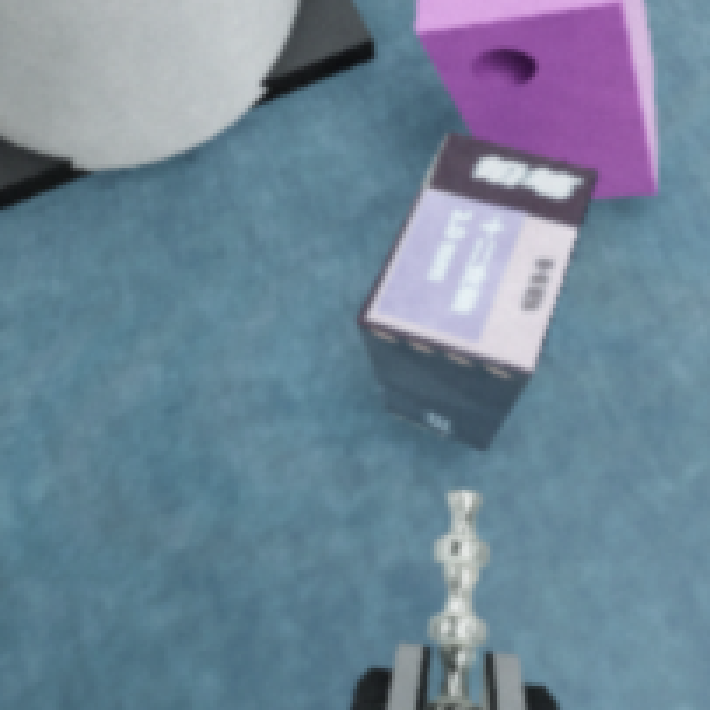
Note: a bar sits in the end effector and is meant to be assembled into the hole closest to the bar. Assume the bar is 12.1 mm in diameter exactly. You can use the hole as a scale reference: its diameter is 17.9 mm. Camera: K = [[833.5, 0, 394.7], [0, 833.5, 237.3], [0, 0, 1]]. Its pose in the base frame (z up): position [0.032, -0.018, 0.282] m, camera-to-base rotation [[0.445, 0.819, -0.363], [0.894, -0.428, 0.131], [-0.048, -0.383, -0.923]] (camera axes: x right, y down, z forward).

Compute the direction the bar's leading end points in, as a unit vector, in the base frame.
[-0.84, 0.51, -0.16]

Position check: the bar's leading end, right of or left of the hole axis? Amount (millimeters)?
Left, 4.8 mm

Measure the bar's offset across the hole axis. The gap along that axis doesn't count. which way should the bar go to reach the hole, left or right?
right

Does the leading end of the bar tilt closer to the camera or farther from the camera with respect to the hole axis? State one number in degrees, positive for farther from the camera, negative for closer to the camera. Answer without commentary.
9

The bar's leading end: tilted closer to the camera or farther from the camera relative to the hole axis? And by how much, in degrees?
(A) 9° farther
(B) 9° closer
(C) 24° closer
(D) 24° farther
A

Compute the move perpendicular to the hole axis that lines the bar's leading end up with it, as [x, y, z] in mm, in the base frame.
[2.4, 4.0, 5.5]

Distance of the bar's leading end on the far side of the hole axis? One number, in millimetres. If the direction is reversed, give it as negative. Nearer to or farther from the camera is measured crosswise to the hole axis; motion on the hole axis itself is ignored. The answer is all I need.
5.3

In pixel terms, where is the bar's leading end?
(464, 491)

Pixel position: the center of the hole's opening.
(503, 68)

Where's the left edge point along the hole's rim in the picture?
(470, 67)

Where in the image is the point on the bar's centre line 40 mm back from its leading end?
(454, 687)

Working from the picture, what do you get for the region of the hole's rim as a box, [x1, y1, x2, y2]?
[471, 49, 537, 86]

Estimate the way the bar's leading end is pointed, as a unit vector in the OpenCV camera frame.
[0.09, -0.85, 0.52]

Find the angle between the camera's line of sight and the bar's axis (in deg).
75°

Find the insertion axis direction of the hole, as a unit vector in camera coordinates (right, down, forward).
[0.08, -0.92, 0.38]

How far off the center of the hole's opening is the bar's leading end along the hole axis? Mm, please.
111.2 mm

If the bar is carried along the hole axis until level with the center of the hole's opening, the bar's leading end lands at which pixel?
(485, 79)
